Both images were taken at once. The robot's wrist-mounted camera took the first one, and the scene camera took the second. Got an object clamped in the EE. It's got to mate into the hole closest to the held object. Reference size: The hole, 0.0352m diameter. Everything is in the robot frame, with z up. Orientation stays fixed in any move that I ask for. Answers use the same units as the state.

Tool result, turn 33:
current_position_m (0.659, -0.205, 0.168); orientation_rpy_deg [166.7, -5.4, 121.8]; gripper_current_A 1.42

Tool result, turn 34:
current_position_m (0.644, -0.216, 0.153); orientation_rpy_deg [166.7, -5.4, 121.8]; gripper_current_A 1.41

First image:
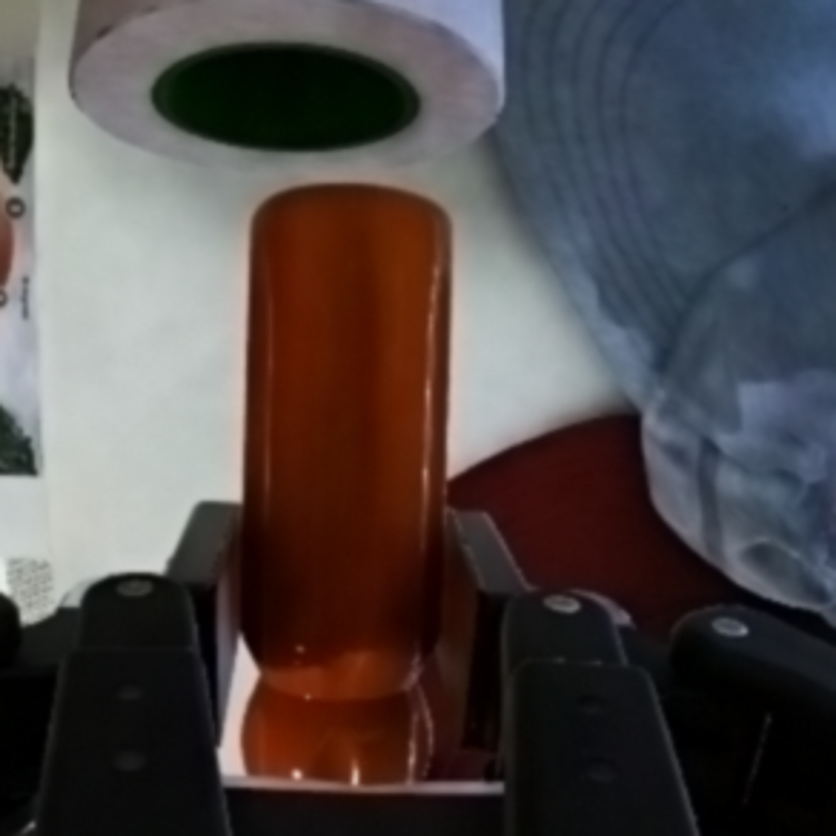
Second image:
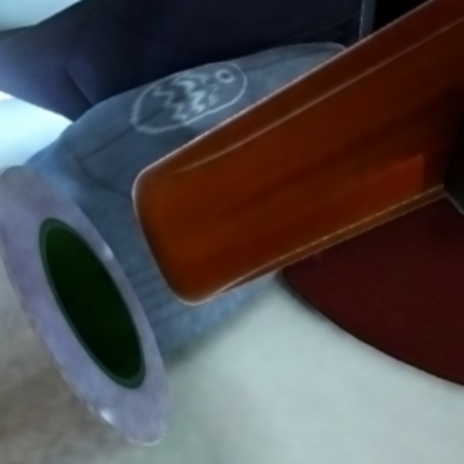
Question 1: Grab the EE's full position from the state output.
(0.644, -0.216, 0.153)

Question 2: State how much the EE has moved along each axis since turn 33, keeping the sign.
(-0.015, -0.011, -0.015)
